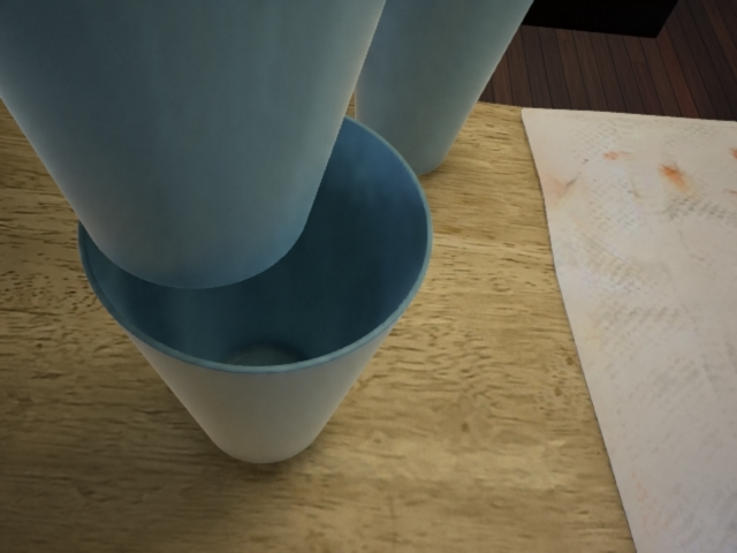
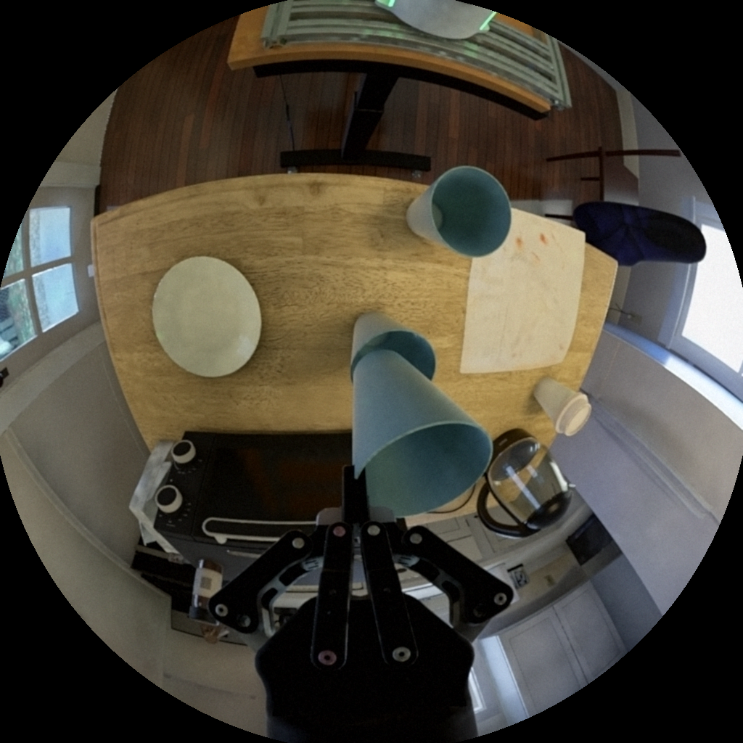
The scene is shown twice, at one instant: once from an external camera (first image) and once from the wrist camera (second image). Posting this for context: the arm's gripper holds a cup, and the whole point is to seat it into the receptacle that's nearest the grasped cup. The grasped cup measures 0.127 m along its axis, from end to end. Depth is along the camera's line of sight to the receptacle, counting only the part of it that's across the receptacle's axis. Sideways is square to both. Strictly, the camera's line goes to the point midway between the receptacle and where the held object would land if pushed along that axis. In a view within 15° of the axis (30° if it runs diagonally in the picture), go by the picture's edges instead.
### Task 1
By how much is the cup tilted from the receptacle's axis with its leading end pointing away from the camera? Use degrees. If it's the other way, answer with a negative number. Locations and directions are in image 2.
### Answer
-1
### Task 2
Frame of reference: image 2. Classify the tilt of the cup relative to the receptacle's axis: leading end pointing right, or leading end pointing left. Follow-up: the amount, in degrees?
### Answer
Left, 1 degree
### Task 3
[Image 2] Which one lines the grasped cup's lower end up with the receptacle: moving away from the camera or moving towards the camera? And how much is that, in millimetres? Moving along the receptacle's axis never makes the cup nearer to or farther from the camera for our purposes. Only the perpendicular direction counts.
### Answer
Away, 6.0 mm
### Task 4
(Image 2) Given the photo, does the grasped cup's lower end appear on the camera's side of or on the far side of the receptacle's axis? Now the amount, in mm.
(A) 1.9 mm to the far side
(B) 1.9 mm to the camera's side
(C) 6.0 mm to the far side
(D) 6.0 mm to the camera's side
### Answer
D
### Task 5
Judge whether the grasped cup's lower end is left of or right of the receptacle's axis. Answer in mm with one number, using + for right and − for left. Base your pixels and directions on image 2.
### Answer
-13.9
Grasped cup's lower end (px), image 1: (200, 201)
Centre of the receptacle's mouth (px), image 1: (262, 212)
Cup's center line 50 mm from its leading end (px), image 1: (182, 23)
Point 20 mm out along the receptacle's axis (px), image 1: (262, 157)
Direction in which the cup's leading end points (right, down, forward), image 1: [-0.15, 0.54, 0.83]
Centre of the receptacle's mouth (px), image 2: (395, 371)
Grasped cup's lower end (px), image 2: (380, 374)
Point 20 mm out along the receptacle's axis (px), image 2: (400, 381)
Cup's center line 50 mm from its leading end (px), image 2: (394, 404)
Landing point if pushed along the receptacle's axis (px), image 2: (379, 372)
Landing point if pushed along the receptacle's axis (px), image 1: (201, 209)
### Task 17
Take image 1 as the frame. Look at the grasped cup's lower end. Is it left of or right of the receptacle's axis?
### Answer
Left
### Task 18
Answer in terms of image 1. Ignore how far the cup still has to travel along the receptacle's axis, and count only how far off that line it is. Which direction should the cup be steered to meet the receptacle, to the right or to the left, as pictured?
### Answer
It should be steered to the right.
